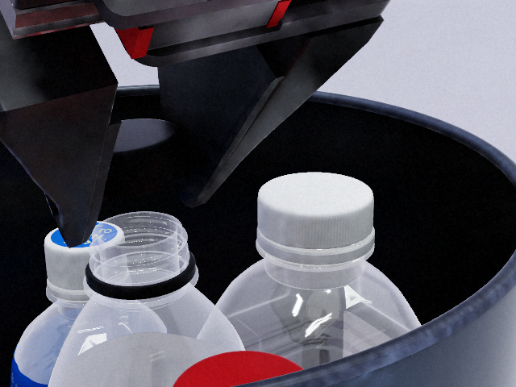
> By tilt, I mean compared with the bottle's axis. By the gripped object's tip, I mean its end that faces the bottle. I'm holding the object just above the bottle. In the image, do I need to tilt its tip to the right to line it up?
No
